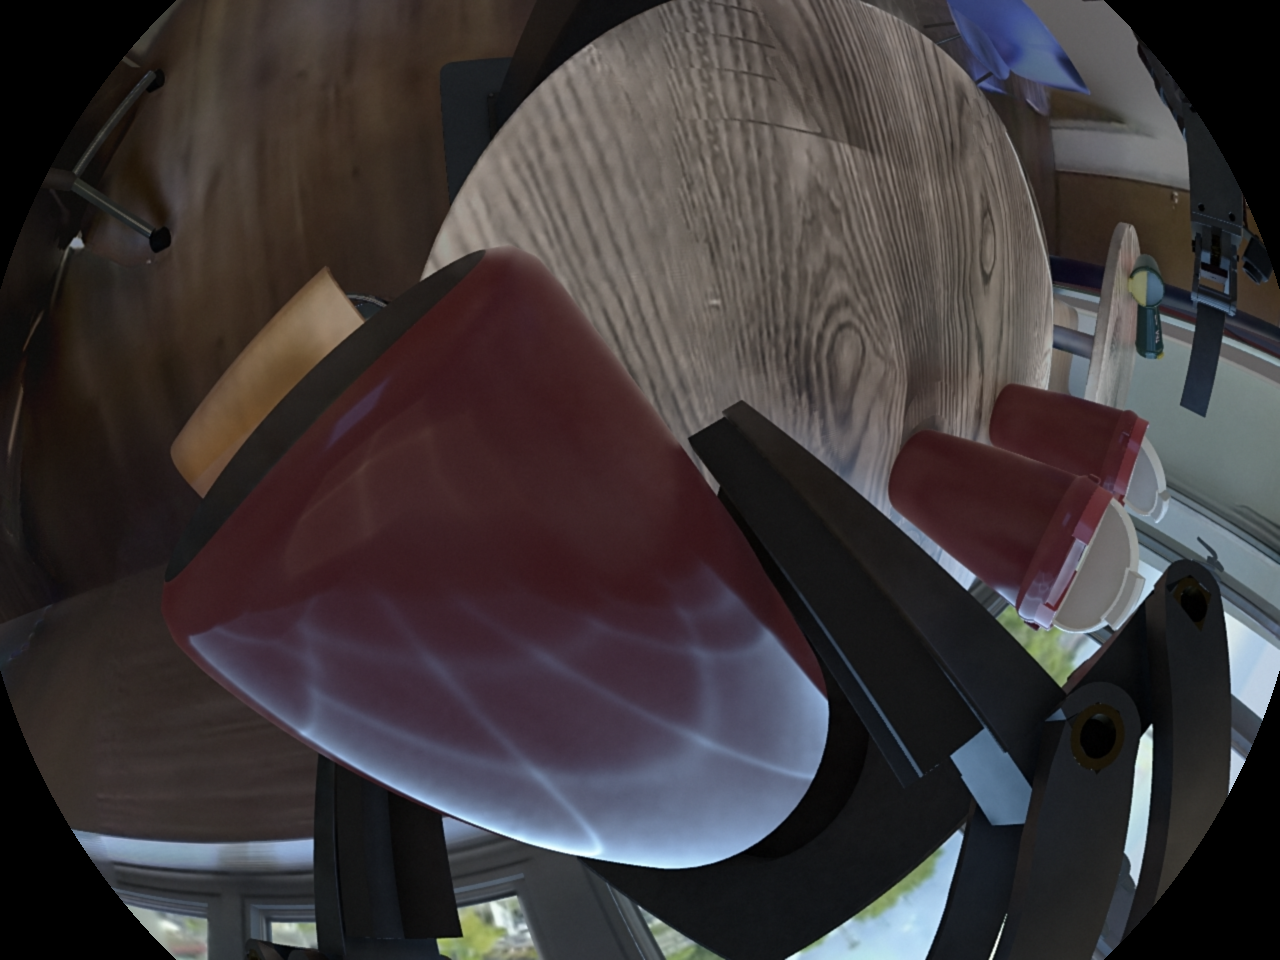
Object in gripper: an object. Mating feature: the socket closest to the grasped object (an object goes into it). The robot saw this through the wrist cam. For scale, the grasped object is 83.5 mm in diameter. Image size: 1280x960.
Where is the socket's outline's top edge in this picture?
x=772, y=613
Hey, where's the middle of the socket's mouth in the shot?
x=735, y=736
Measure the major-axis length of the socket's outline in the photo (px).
261
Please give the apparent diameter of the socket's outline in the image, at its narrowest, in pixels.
228
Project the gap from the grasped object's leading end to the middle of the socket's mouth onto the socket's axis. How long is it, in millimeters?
30 mm
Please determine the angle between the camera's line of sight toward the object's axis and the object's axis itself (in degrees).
26
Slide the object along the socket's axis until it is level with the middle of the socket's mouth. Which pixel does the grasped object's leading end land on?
x=725, y=734
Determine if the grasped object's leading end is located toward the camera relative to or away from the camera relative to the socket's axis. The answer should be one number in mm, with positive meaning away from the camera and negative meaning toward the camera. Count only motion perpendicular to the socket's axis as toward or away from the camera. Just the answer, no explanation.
+4
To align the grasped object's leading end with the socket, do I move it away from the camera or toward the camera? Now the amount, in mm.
4 mm toward
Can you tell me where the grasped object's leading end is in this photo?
x=671, y=718
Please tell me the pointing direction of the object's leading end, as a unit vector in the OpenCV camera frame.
[0.41, 0.66, 0.63]
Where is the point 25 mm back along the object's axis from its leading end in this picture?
x=632, y=691
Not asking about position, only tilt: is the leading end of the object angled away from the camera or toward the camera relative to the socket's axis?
away
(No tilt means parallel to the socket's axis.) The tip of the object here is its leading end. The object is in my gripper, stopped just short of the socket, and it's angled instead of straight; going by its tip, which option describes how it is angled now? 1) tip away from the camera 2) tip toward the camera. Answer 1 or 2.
1
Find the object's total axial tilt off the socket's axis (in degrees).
14
